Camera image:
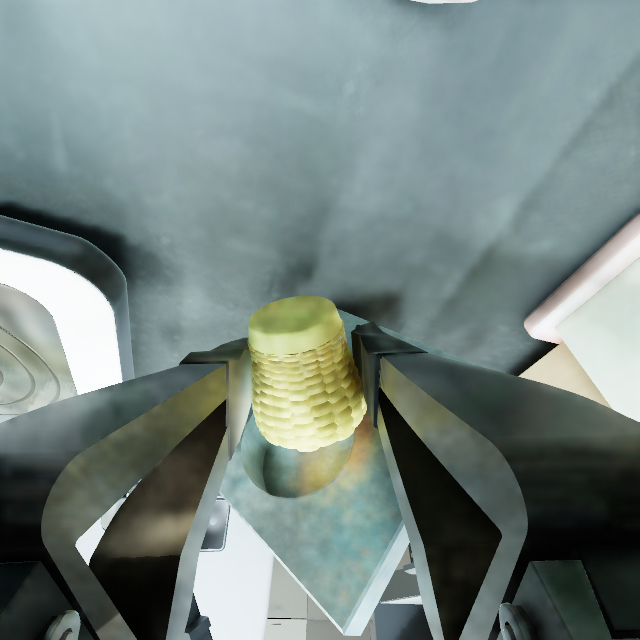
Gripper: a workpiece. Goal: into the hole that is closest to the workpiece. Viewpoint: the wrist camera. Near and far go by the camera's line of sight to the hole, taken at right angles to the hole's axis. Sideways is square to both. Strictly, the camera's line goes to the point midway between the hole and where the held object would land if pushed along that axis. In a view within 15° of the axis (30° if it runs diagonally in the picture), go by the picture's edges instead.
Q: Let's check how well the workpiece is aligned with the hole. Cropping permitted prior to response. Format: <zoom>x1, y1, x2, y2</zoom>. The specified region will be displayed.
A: <zoom>160, 270, 480, 590</zoom>
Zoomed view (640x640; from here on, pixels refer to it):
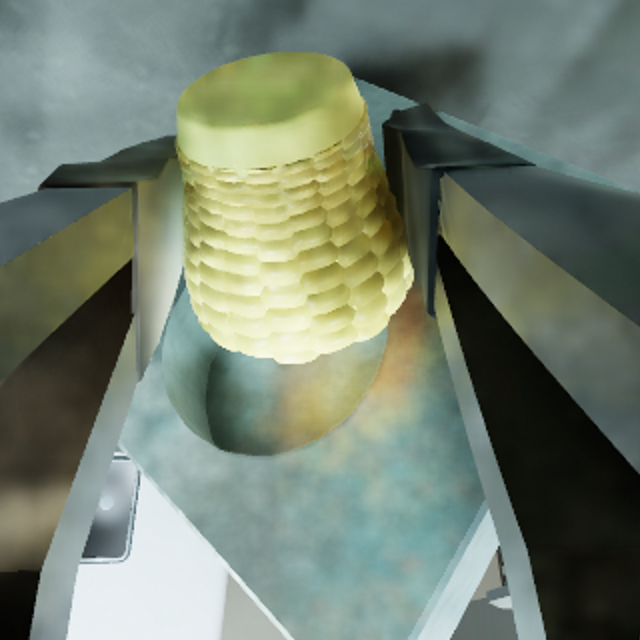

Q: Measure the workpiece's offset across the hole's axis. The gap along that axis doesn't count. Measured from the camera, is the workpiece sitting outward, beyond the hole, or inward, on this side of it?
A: Outward

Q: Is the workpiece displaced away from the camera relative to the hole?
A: Yes

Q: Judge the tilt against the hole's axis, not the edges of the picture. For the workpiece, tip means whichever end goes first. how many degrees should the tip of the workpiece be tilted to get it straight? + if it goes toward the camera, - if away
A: -15°

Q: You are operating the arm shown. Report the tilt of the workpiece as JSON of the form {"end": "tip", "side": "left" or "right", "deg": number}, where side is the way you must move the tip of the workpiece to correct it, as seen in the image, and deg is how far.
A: {"end": "tip", "side": "right", "deg": 12}

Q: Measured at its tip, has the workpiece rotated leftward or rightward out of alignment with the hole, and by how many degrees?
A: Leftward, 12°

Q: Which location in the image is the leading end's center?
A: (303, 277)

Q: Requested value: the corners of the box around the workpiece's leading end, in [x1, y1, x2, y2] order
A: [195, 210, 412, 368]

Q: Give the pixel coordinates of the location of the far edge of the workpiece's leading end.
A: (264, 221)

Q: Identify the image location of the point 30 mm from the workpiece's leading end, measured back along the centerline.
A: (272, 127)

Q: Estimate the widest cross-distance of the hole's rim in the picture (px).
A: 243 px

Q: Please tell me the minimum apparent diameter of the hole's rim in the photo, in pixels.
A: 206 px

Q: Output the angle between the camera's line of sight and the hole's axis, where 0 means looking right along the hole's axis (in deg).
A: 30 degrees

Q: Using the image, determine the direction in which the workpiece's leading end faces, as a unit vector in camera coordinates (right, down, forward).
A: [0.15, 0.89, 0.44]

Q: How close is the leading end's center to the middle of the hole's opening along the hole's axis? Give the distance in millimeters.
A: 6.1 mm

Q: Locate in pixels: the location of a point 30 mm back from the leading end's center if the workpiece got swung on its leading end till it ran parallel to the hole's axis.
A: (253, 171)

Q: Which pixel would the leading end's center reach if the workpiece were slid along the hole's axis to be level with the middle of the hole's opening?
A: (311, 294)

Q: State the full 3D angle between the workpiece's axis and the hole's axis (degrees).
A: 19 degrees
